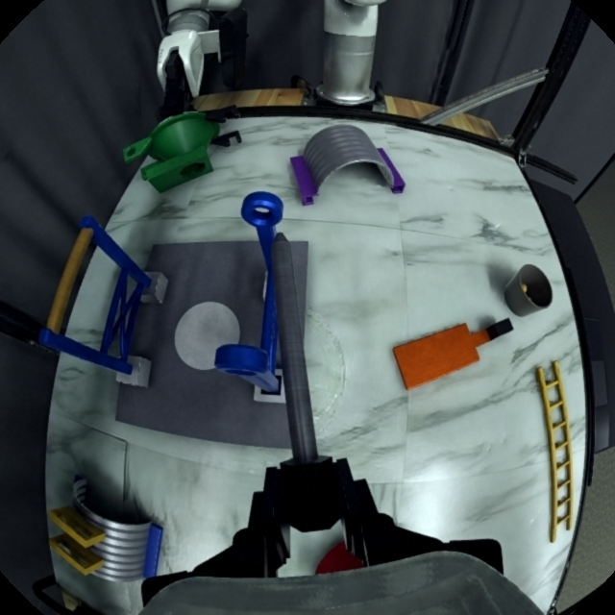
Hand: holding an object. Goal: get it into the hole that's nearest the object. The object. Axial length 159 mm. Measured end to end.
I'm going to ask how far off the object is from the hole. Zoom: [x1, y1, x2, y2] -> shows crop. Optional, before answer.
[230, 170, 350, 290]
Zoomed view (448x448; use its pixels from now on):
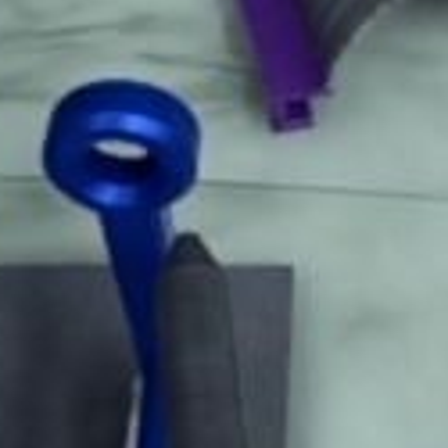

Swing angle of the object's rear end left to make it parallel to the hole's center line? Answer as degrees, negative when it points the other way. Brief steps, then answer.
Leading end at (186, 238)
30 mm back along its center line: (203, 401)
If it were straight, that would be at (169, 401)
The difference has a component of 33.5 px right
At about 6.78 px/mm, that's 33.5 / 6.78 = 4.9 mm
Its rear end leans asin(4.9 / 30) = 9° that way, so its leading end points left
Answer: 9

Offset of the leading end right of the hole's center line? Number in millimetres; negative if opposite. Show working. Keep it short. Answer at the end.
Leading end at (186, 238), hole at (117, 174)
Gap along the axis ≈ 18.1 mm
Pushed straight in, it lands at (196, 154)
Its miss has a component of 75.2 px right
Scale that way ≈ 5.76 px/mm
Offset = 75.2 / 5.76 = 13.1 mm
Answer: 13.1

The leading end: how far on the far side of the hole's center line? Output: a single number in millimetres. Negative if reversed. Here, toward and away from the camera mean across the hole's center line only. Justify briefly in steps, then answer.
Leading end at (186, 238), hole at (117, 174)
Gap along the axis ≈ 18.1 mm
Pushed straight in, it lands at (196, 154)
Its miss has a component of 29.9 px towards the camera
Scale that way ≈ 3.7 px/mm
Offset = 29.9 / 3.7 = 8.1 mm
Answer: -8.1
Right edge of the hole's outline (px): (164, 180)
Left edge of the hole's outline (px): (70, 169)
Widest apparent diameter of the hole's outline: 92 px
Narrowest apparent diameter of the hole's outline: 58 px
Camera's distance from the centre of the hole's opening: 18.7 cm
